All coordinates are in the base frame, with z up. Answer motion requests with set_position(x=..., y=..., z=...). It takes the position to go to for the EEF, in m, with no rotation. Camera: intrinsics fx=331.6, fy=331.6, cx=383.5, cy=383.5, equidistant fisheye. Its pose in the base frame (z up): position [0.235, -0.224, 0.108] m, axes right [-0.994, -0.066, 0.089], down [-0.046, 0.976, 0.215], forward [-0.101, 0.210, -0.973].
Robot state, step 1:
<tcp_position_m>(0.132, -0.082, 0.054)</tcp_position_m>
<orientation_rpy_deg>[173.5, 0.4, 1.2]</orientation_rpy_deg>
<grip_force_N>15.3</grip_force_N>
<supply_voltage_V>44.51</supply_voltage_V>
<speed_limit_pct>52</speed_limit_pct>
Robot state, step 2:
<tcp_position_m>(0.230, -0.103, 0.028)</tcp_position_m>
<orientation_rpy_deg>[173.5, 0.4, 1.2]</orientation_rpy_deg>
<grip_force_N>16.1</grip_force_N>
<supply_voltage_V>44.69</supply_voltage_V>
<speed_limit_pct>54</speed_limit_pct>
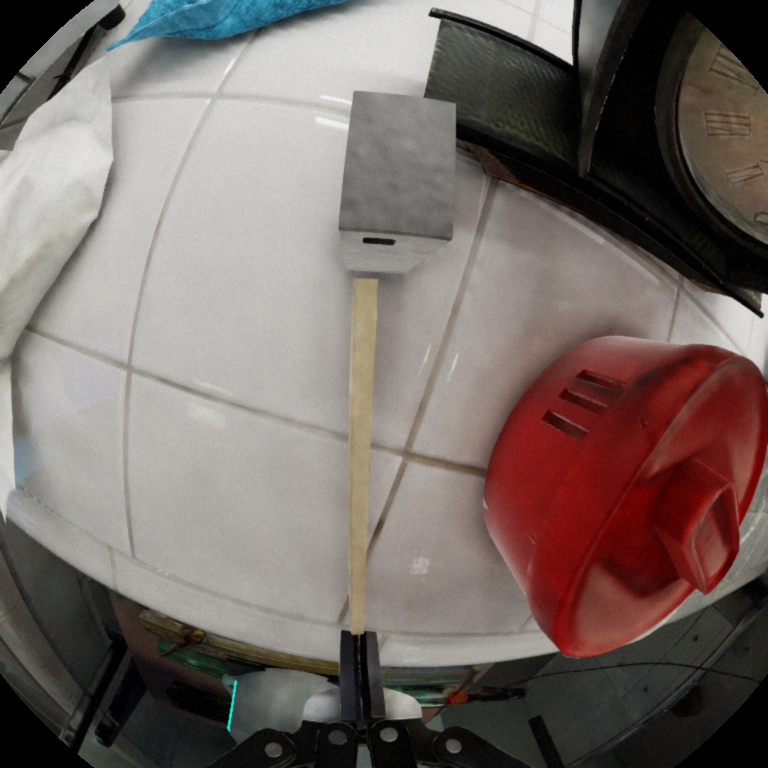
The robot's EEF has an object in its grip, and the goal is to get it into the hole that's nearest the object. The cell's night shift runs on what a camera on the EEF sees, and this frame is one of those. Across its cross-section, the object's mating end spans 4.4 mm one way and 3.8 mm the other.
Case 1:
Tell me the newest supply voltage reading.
44.69 V

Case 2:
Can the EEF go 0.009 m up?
set_position(x=0.230, y=-0.103, z=0.037)
